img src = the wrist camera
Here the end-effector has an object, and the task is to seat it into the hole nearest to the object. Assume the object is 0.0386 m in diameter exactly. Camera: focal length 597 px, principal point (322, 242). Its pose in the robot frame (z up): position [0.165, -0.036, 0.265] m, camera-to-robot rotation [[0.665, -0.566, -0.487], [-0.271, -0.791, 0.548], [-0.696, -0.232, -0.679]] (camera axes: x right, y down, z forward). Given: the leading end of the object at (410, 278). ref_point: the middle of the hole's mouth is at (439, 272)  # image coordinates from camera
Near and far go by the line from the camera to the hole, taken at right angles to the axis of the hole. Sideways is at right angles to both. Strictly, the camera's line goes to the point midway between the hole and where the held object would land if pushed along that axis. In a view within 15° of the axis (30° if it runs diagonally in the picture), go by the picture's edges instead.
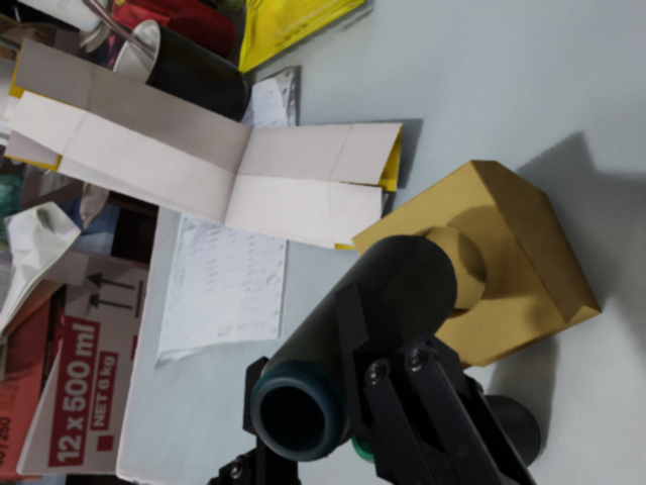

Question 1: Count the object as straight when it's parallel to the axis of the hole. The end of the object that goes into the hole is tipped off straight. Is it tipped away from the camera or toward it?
away
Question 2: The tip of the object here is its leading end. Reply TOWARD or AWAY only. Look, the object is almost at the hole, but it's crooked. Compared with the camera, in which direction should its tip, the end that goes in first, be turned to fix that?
TOWARD
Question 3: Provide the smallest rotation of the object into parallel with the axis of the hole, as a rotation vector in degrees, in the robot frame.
[-12, -3, -1]
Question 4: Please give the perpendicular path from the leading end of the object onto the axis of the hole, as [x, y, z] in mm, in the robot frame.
[-4.5, -1.0, -0.4]
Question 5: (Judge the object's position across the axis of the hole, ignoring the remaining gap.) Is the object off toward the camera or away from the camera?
toward the camera
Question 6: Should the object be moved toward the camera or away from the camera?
away from the camera
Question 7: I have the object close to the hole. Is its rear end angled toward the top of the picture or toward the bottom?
Bottom
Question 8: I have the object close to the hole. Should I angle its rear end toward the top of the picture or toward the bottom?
Top
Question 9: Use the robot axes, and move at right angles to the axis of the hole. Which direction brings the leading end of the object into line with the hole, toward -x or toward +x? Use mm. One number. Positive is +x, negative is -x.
-4.5
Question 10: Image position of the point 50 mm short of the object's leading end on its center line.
(371, 325)
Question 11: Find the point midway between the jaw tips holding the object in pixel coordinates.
(316, 341)
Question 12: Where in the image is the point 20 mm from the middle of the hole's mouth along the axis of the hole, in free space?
(422, 280)
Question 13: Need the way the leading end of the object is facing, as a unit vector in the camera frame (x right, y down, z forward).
[0.38, -0.23, 0.90]
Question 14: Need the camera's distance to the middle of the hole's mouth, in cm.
26.8 cm
